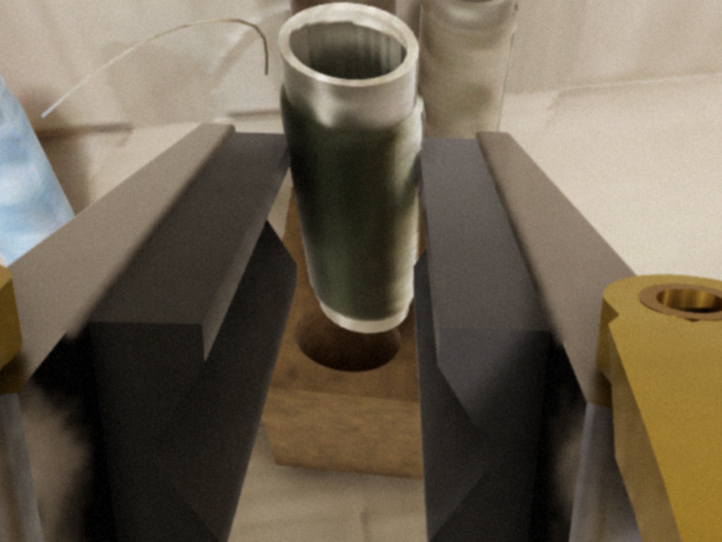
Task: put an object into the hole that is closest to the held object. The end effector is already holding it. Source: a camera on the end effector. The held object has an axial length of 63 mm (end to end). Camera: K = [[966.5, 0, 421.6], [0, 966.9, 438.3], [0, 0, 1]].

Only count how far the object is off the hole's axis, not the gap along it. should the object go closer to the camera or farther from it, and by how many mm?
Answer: closer to the camera, 4 mm

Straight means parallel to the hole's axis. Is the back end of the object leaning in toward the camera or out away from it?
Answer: toward

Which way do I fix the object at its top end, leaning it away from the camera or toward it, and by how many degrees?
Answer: Away from the camera, 6°

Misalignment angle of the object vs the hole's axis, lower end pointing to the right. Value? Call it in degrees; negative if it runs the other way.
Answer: 1

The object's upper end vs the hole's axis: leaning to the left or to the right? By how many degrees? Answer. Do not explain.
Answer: Left, 1°

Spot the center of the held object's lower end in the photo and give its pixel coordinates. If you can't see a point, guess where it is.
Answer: [364, 301]

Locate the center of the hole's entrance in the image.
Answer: [347, 336]

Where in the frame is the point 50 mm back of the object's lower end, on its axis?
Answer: [352, 118]

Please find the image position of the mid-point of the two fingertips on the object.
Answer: [355, 216]

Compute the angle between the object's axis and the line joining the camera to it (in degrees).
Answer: 26°

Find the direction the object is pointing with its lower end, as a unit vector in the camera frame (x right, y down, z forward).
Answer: [-0.03, 0.30, 0.95]

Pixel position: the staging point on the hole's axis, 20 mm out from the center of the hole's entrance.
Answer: [342, 270]

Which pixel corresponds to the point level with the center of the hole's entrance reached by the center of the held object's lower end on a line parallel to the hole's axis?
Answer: [365, 314]

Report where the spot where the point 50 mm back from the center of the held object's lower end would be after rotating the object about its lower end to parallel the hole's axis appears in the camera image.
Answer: [355, 82]

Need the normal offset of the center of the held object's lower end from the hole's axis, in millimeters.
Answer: 5 mm
